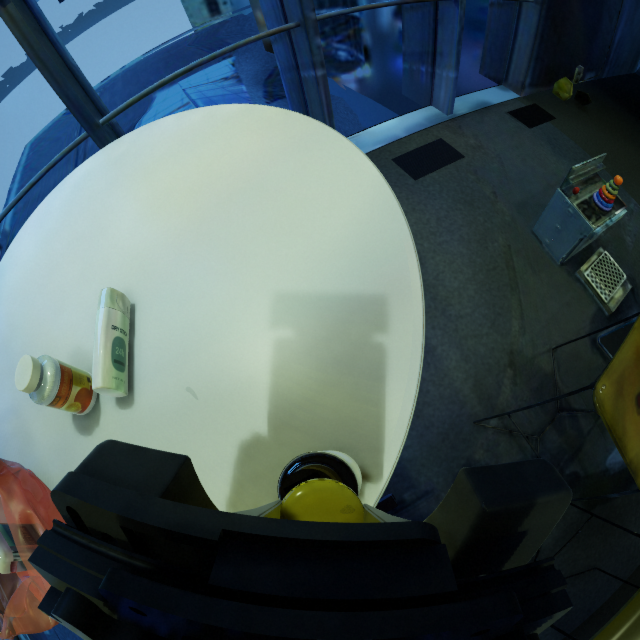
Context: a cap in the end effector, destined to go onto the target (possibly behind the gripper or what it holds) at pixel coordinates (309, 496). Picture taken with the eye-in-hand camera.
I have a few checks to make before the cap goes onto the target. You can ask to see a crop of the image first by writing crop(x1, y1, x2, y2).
crop(230, 410, 410, 590)
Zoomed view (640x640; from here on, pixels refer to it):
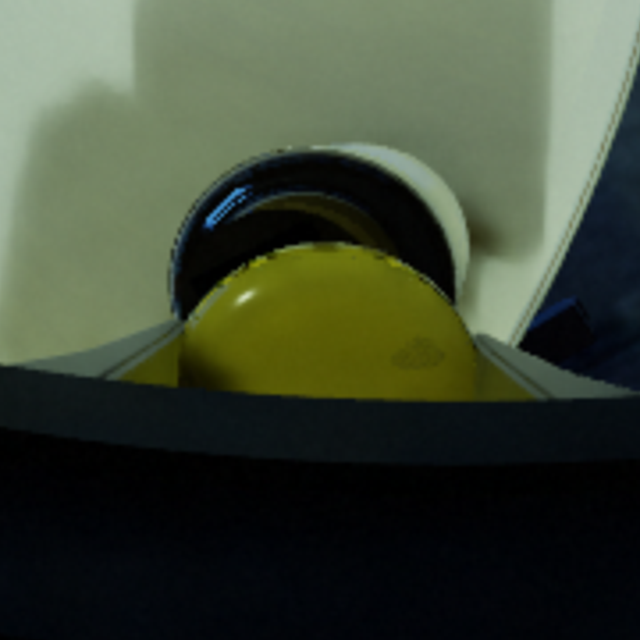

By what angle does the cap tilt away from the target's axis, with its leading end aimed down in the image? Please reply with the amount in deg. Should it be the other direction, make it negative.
0

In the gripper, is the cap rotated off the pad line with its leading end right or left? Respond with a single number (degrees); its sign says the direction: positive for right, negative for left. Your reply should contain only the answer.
0

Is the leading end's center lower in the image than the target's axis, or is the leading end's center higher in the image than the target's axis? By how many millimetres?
8.4 mm lower

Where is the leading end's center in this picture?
(326, 378)

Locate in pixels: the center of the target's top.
(282, 309)

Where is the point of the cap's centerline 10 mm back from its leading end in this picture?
(325, 393)

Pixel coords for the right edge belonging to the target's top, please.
(389, 311)

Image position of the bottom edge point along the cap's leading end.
(326, 508)

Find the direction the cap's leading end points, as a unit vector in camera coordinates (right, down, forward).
[0.01, 0.40, 0.92]

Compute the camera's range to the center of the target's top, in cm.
17.8 cm

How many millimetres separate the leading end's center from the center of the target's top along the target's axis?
Can't tell exactly when looking along the axis: about 0 to 14 mm. A look from the side would help.

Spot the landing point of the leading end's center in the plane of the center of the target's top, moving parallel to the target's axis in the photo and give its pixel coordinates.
(337, 363)

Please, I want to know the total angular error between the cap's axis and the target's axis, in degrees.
8
